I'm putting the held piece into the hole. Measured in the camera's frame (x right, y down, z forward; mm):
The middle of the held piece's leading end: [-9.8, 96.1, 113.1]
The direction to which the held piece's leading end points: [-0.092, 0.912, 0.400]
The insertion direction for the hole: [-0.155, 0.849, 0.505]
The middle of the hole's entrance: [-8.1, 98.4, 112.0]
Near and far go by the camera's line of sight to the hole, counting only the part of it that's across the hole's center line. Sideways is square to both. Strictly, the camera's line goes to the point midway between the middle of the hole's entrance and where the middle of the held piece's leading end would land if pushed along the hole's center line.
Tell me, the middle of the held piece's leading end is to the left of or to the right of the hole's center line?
left
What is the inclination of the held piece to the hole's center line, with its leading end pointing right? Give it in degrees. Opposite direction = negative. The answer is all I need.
5
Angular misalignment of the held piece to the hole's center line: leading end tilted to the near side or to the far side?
near side
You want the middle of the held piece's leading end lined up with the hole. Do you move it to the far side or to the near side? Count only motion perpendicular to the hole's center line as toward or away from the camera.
near side
